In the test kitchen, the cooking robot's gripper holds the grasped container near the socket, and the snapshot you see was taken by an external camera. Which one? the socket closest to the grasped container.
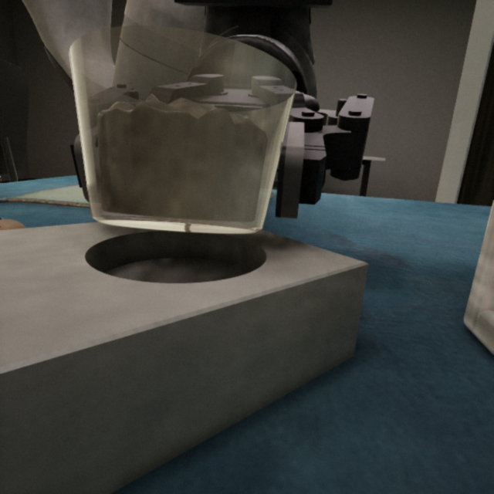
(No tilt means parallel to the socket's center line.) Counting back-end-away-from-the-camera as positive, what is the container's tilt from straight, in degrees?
10 degrees
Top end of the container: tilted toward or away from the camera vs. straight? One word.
away
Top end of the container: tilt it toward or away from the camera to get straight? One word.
toward
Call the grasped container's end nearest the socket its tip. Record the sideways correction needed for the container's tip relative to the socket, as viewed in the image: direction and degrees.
Right, 3°
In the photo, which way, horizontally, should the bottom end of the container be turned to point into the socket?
Right
